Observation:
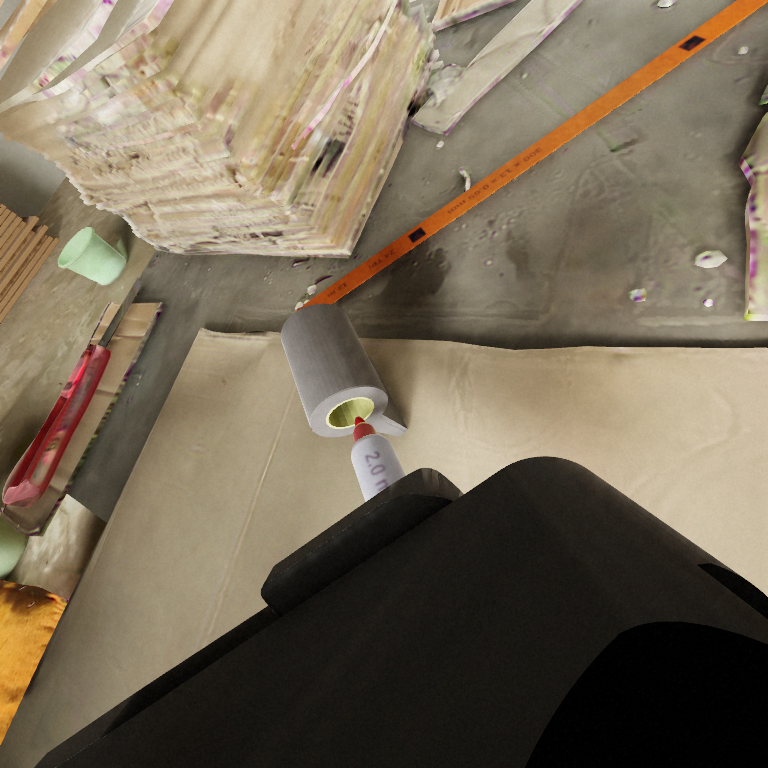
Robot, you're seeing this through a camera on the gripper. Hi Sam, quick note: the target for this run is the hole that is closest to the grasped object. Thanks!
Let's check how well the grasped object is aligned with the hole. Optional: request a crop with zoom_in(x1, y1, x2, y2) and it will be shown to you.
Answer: zoom_in(290, 380, 440, 530)
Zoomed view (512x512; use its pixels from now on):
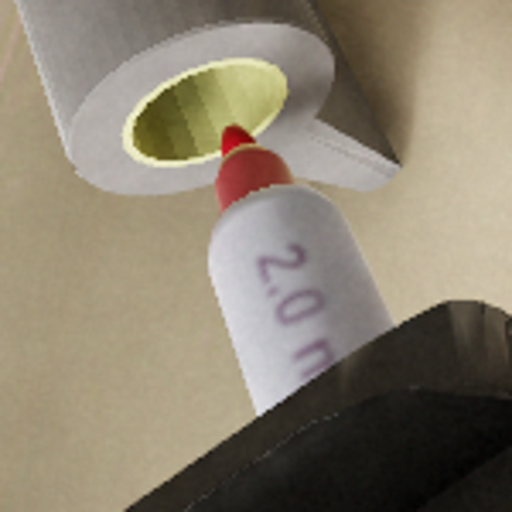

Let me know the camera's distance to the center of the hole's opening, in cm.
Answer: 15.0 cm

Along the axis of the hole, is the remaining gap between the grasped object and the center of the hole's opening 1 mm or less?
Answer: Yes

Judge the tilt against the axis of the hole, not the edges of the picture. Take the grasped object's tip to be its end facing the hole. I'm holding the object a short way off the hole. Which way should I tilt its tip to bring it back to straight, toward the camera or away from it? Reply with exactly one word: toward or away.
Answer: toward

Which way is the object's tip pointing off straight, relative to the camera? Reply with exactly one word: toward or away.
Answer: away

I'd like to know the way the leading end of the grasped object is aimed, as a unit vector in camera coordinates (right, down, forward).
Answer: [-0.32, -0.59, 0.74]

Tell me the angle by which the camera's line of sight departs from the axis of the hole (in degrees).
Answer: 59

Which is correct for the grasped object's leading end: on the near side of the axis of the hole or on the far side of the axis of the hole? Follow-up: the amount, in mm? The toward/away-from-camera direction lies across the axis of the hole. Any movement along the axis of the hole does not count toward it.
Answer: 4.8 mm to the far side

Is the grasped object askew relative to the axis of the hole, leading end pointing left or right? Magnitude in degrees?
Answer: 1° right

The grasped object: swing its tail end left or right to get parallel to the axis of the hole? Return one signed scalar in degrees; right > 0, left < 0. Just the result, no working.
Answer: 1

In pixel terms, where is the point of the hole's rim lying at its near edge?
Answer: [189, 75]

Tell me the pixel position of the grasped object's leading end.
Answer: [231, 129]

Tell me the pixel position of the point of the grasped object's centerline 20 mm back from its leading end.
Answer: [279, 249]

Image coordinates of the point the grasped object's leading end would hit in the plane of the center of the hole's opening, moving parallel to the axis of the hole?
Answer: [230, 127]

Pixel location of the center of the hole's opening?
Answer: [206, 114]
